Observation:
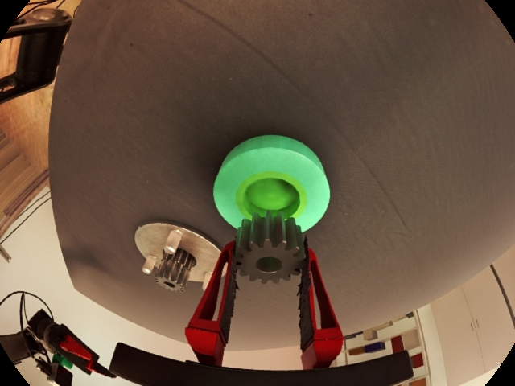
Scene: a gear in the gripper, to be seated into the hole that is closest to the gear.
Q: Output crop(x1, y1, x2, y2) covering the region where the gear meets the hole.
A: crop(210, 130, 370, 290)
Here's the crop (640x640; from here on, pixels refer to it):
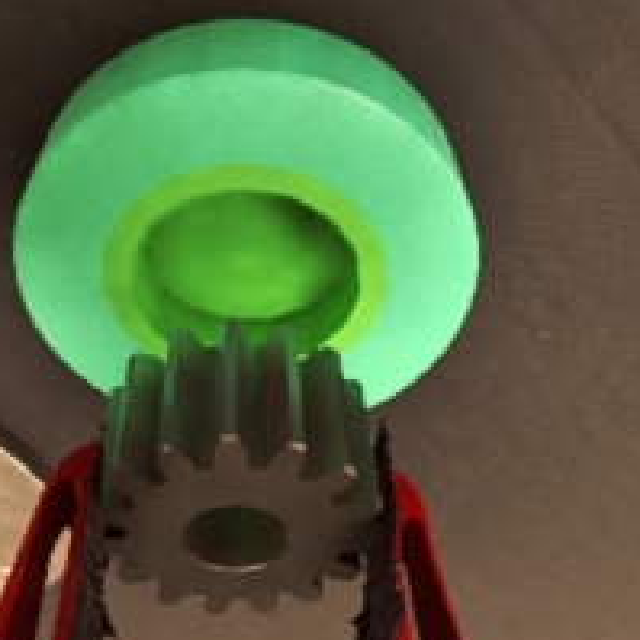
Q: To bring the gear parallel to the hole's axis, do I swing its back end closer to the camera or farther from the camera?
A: Farther
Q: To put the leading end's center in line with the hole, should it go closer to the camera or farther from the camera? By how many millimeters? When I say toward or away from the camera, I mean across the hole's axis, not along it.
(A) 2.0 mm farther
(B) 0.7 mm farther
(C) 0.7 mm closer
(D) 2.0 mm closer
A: A
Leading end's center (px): (237, 417)
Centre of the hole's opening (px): (244, 285)
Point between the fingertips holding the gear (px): (237, 458)
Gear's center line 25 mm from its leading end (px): (235, 538)
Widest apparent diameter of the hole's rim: 232 px
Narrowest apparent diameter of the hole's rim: 176 px
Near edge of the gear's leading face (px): (242, 315)
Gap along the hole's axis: 35.7 mm
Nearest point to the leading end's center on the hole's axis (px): (237, 425)
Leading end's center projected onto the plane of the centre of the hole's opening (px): (244, 278)
